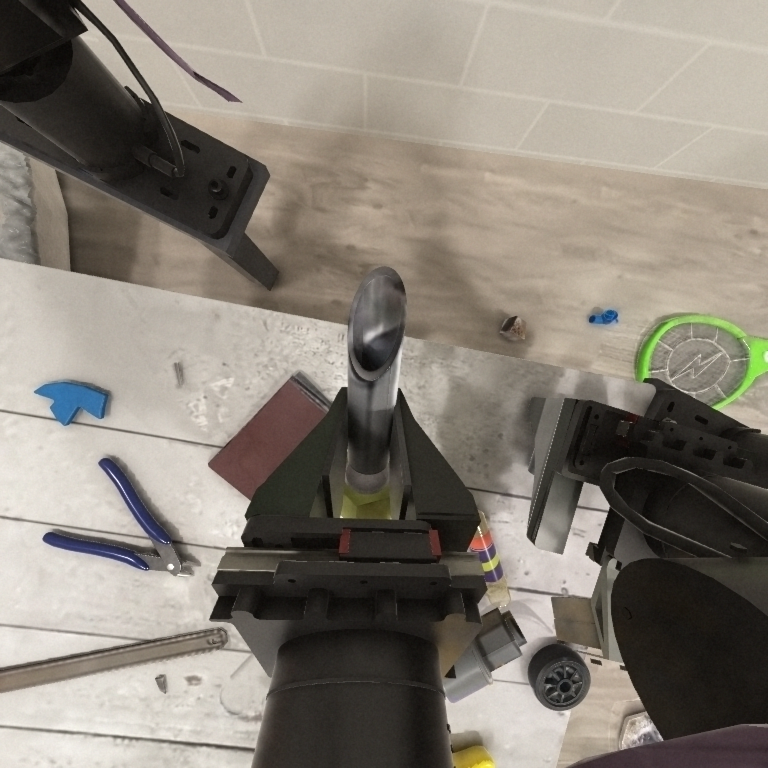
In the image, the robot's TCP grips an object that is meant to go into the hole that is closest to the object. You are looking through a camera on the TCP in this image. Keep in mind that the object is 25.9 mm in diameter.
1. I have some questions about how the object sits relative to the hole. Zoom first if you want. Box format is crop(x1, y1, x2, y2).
crop(230, 330, 460, 560)
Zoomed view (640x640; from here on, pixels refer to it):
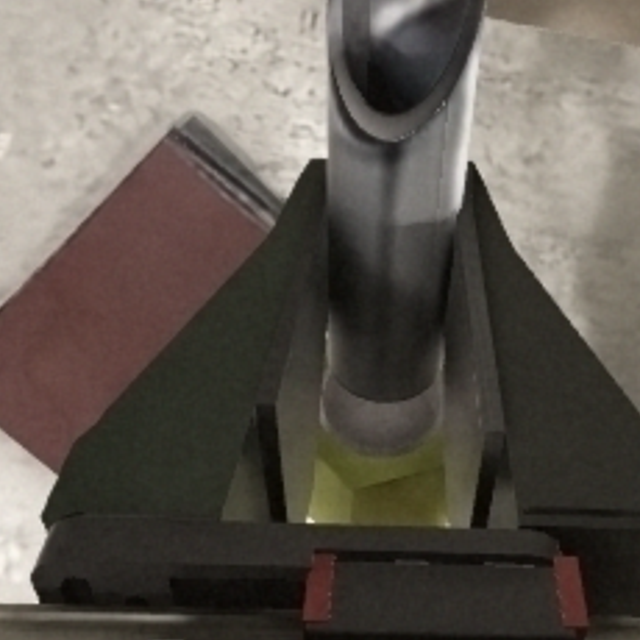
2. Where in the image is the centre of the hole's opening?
(381, 396)
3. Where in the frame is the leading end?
(385, 355)
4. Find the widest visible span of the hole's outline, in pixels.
117 px
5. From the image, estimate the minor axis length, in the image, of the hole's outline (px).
102 px
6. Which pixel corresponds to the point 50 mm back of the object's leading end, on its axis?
(396, 175)
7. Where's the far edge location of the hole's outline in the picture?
(385, 348)
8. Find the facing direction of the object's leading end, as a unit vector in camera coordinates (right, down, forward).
[-0.07, 0.83, 0.55]
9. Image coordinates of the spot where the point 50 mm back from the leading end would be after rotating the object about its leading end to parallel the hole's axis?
(398, 187)
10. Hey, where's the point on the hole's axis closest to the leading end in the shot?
(384, 355)
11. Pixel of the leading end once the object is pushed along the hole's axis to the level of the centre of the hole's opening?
(382, 397)
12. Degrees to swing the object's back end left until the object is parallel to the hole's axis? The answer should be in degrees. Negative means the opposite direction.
-1
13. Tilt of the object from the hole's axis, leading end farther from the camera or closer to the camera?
closer
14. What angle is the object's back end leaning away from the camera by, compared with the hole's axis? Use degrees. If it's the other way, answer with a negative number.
4
